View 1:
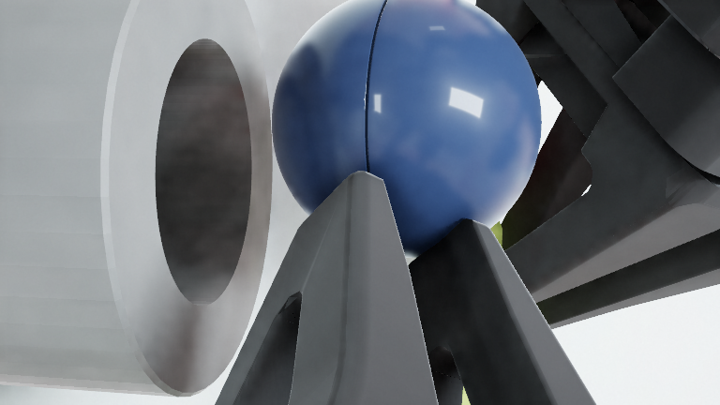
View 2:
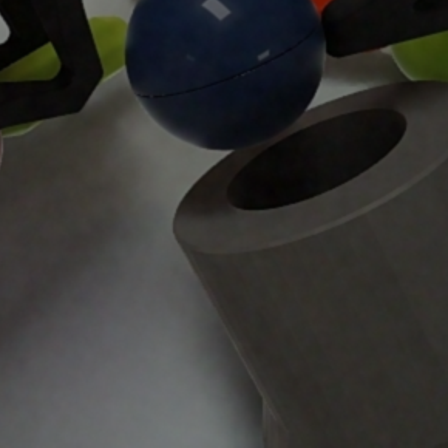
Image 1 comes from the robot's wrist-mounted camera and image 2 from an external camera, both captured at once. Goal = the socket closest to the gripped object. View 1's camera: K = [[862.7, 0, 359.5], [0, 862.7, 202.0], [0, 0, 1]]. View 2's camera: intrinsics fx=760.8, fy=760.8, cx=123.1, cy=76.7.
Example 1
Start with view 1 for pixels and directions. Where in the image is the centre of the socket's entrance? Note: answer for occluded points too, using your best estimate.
[210, 173]
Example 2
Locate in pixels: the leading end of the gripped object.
[282, 124]
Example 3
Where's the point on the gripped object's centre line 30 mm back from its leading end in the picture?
[502, 124]
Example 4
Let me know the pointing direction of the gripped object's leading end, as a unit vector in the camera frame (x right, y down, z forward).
[-0.95, -0.03, 0.30]
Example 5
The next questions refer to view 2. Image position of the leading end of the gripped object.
[257, 137]
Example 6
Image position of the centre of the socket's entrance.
[312, 156]
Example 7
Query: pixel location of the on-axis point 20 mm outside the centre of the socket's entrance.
[265, 62]
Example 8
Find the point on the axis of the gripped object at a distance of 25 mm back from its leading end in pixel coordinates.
[207, 11]
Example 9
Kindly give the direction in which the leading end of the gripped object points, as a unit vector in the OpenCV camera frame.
[0.39, 0.89, 0.23]
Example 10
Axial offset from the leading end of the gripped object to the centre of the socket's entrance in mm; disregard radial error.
9 mm
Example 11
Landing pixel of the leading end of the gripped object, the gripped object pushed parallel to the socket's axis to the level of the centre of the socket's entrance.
[278, 178]
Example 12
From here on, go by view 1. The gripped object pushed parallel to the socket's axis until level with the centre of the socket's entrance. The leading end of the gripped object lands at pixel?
[221, 123]
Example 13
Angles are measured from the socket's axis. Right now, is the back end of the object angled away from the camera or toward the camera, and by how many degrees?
Toward the camera, 6.8 degrees
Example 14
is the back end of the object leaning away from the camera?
no
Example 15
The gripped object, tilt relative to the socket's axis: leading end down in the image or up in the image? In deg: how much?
down, 0.2°
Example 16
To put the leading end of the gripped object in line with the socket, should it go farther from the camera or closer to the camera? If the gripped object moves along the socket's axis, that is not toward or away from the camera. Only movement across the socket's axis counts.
closer
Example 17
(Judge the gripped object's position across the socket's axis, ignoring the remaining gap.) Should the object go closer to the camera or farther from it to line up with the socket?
Closer
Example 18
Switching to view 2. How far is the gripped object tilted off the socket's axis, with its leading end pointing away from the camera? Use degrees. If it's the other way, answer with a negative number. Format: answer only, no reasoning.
4.2
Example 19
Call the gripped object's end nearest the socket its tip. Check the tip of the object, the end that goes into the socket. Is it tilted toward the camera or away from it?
Away from it
